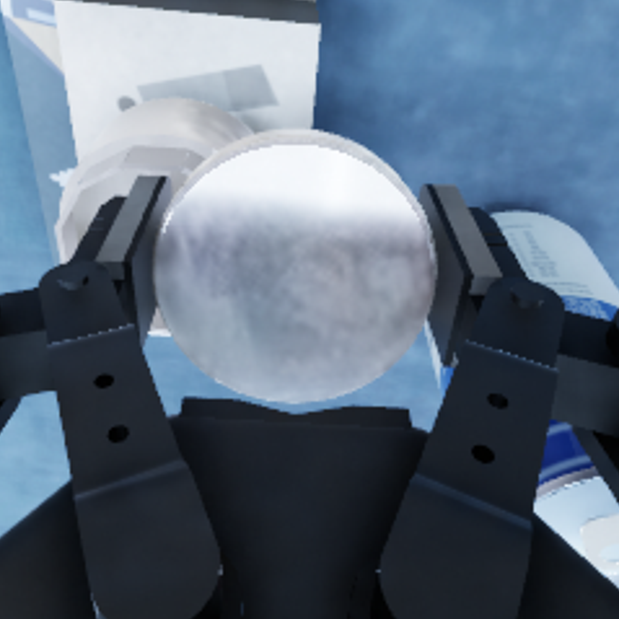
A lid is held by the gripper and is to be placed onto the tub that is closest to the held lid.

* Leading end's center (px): (291, 259)
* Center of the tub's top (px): (158, 257)
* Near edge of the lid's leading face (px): (323, 130)
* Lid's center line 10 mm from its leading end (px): (292, 275)
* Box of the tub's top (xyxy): [54, 163, 261, 335]
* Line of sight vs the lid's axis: 19.2°
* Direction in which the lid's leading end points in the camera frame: [0.07, -0.30, 0.95]
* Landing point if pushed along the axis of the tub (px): (292, 235)
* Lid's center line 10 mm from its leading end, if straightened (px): (290, 287)

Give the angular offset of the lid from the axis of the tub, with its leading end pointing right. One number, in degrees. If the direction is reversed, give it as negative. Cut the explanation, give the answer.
2.0

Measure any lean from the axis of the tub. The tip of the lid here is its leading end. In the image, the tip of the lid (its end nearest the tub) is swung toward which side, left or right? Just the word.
right

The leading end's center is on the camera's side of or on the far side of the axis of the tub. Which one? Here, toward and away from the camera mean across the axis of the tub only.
Camera's side

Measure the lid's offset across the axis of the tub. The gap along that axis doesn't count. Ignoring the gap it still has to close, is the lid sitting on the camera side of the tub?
Yes

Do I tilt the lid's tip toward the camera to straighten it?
Yes.

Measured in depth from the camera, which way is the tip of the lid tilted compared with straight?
Away from the camera
